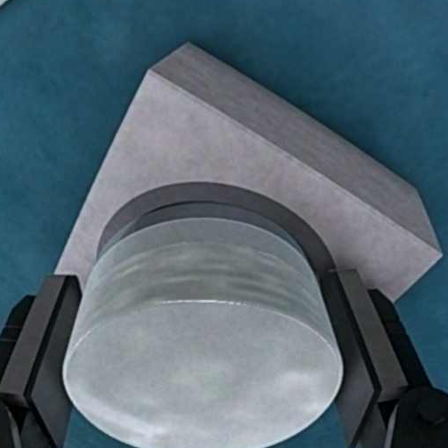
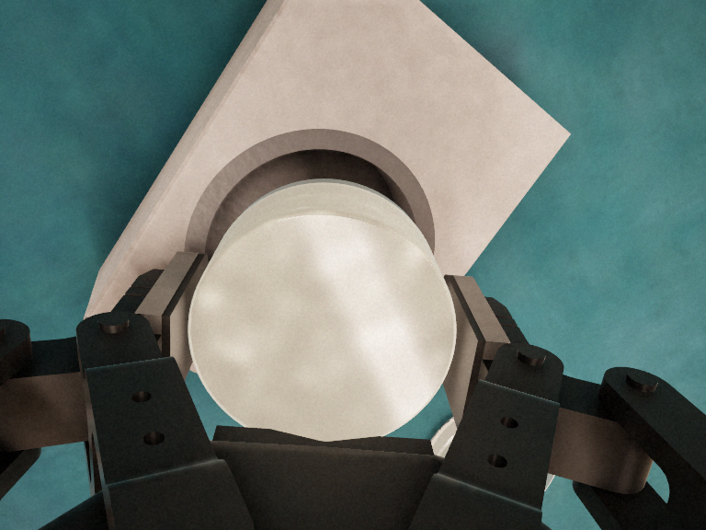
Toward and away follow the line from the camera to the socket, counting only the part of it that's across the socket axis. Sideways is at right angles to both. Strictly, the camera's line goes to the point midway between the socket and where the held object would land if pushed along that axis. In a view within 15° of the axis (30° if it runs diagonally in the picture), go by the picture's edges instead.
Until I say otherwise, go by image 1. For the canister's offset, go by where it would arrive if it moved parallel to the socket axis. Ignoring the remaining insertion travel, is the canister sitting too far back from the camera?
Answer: No.

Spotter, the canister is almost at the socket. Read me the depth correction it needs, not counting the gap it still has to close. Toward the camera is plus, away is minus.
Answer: -4 mm

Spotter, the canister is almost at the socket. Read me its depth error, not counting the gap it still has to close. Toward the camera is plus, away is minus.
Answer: +4 mm

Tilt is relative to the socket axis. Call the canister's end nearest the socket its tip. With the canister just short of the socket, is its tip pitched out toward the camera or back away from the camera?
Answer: Back away from the camera

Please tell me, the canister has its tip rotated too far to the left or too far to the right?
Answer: Too far to the left.

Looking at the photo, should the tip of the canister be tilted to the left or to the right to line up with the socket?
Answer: To the right.

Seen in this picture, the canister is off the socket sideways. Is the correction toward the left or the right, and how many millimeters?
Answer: Toward the right, 2 mm

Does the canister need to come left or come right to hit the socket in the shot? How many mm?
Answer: Right, 2 mm
